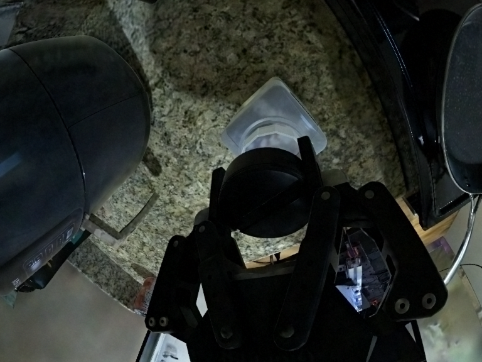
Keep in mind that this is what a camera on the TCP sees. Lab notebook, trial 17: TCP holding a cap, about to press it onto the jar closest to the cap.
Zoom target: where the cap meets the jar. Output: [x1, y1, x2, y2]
[190, 80, 330, 220]
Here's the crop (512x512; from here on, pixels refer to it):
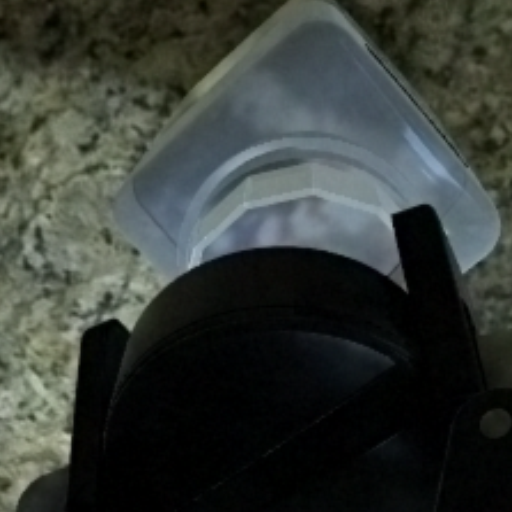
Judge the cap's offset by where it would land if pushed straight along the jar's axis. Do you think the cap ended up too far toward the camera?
No
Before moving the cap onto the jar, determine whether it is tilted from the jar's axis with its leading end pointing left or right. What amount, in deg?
left, 2 degrees
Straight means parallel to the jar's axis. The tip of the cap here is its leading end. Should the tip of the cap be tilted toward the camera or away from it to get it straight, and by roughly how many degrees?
Away from the camera, 7°
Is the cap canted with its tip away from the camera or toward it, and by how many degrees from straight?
Tip toward the camera, 7°
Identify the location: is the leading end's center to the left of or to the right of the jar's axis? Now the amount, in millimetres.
left, 3.9 mm
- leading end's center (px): (283, 385)
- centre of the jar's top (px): (308, 312)
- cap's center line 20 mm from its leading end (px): (282, 471)
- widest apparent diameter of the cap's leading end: 319 px
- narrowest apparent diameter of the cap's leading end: 250 px
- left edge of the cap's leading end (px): (124, 382)
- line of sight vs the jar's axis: 27 degrees
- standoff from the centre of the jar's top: 17.5 mm
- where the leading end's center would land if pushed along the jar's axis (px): (286, 334)
